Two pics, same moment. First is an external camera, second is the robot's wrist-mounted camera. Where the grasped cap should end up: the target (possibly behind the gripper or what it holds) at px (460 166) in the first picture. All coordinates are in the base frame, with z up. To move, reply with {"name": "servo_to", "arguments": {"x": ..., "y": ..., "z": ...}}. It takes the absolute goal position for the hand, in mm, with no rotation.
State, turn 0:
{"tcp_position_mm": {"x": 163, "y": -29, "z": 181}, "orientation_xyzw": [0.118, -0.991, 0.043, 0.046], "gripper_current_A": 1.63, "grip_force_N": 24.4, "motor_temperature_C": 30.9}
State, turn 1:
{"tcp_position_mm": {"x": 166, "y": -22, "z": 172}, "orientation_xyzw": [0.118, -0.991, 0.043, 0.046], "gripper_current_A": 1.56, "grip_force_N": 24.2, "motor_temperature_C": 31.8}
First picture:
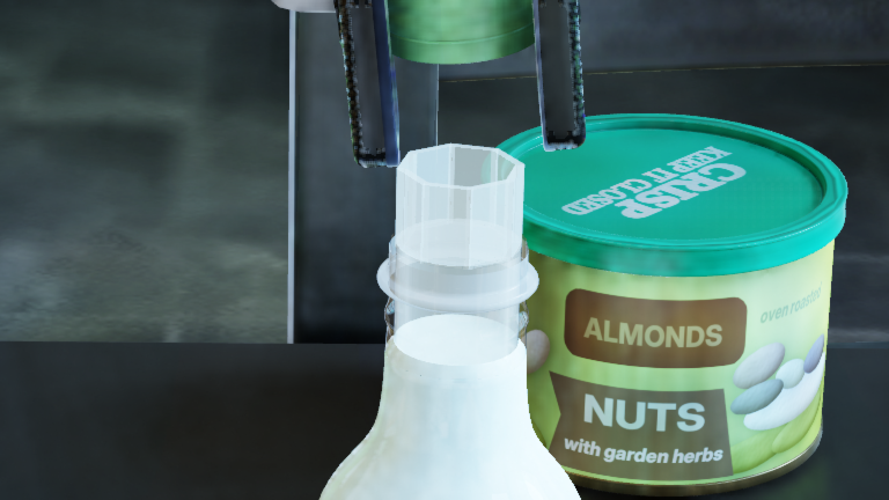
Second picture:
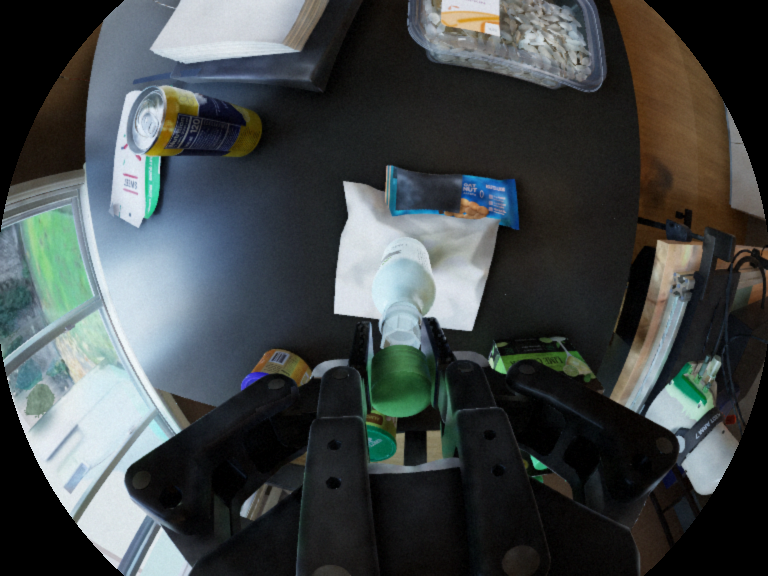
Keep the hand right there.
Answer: {"name": "servo_to", "arguments": {"x": 166, "y": -22, "z": 172}}
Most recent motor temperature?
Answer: 31.8 C
